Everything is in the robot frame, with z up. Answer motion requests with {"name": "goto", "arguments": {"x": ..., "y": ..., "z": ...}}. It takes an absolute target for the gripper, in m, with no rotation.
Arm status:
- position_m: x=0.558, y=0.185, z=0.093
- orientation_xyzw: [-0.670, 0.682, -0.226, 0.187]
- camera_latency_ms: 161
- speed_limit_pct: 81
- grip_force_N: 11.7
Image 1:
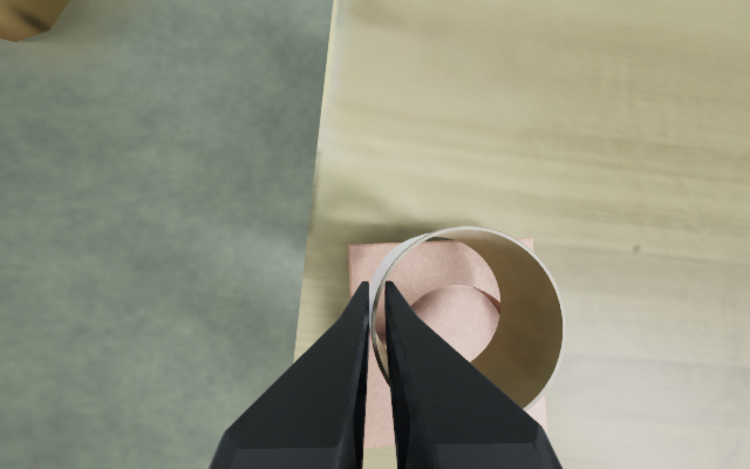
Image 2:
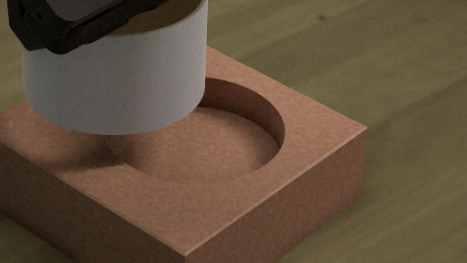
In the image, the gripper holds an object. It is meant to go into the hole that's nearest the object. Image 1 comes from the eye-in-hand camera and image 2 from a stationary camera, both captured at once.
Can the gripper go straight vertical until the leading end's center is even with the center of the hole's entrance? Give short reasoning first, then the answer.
Now at x=0.558, y=0.185, z=0.093
Move by x=0.000, y=0.000, z=-0.016
x: 0.558 + 0.000 = 0.558
y: 0.185 + 0.000 = 0.185
z: 0.093 - 0.016 = 0.077
Answer: {"name": "goto", "arguments": {"x": 0.558, "y": 0.185, "z": 0.077}}
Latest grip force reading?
11.7 N
